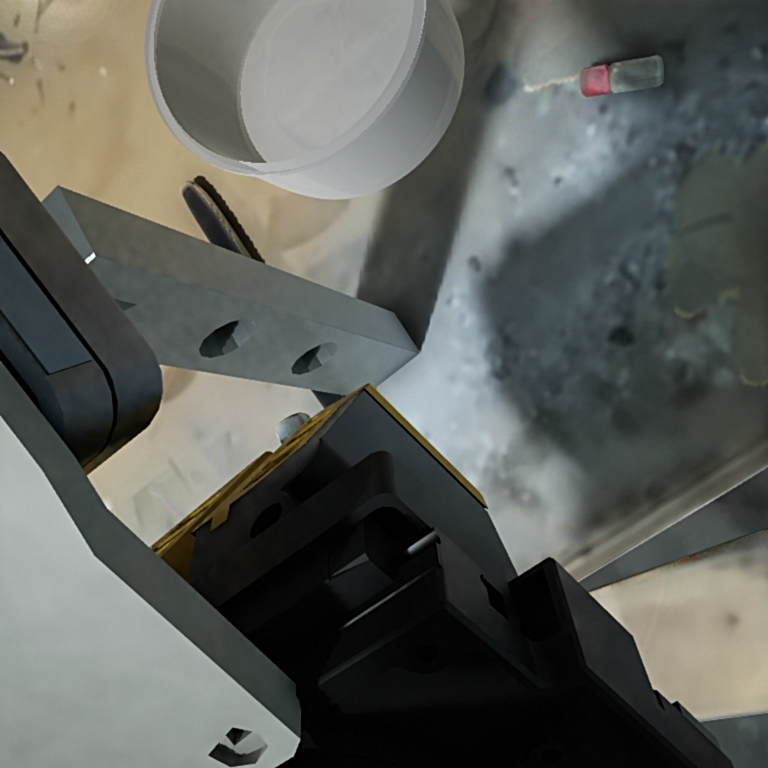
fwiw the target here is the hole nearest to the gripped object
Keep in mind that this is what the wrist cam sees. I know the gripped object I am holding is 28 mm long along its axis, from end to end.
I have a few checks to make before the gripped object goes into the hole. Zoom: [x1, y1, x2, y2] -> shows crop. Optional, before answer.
[140, 270, 330, 460]
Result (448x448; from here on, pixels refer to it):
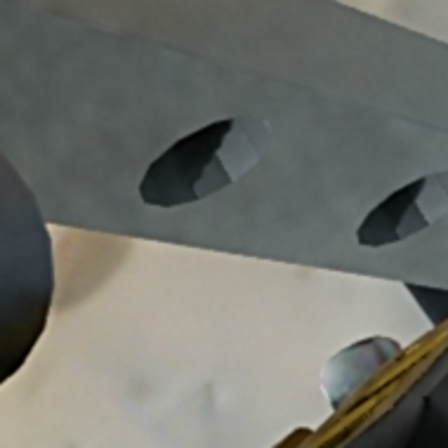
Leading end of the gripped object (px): [355, 356]
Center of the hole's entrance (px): [206, 162]
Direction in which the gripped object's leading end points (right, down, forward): [-0.48, -0.82, 0.33]
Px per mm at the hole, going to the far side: 4.5
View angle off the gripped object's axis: 70 deg
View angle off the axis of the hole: 64 deg
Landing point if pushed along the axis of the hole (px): [232, 144]
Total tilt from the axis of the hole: 2 deg
